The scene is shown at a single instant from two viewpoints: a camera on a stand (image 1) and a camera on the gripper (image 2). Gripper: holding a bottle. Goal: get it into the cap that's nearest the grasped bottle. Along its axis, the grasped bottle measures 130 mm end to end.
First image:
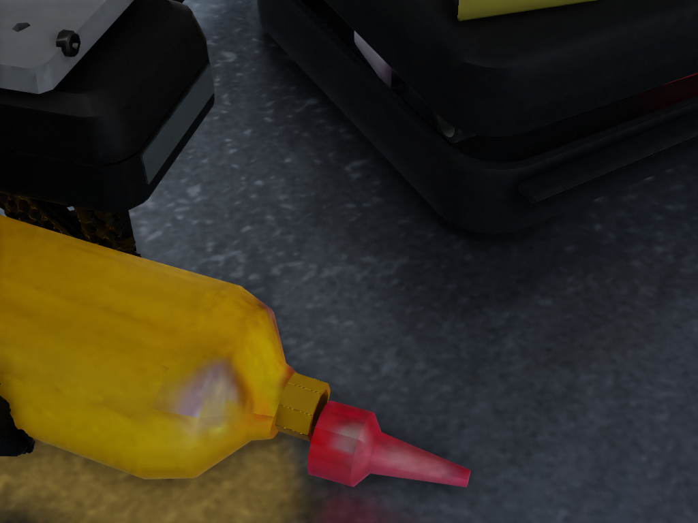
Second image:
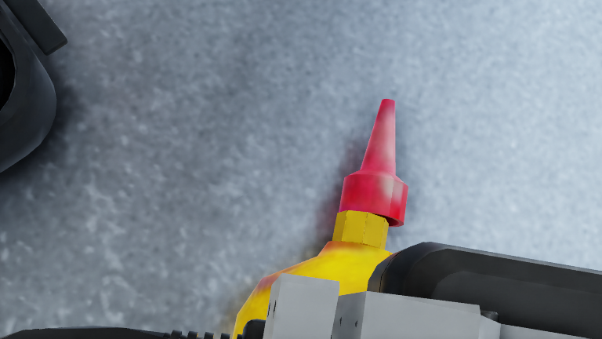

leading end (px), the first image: (319, 412)
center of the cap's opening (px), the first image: (321, 437)
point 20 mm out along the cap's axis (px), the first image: (249, 416)
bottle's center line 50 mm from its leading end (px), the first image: (142, 353)
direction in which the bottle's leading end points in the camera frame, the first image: [0.94, 0.28, -0.22]
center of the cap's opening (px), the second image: (371, 218)
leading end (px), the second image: (363, 218)
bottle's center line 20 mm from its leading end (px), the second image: (351, 286)
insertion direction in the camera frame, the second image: [0.19, -0.95, 0.25]
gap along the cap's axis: 2 mm
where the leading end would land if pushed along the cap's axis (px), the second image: (364, 213)
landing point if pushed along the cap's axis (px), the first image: (325, 414)
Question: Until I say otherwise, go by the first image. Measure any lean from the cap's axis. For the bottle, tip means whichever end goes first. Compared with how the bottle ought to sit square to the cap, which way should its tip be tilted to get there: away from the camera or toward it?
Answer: Toward it
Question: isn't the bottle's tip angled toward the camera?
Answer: no
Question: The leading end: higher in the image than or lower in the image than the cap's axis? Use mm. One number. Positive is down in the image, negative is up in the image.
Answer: -6
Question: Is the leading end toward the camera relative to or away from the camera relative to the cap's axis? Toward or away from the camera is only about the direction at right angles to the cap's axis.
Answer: toward
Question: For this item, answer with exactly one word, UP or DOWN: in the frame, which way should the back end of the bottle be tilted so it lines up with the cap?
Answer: DOWN
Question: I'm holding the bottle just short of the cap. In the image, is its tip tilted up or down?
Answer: Down
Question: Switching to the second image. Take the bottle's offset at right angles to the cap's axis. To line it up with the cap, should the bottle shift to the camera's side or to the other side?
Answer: the other side
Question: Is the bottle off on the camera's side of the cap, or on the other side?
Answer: the camera's side
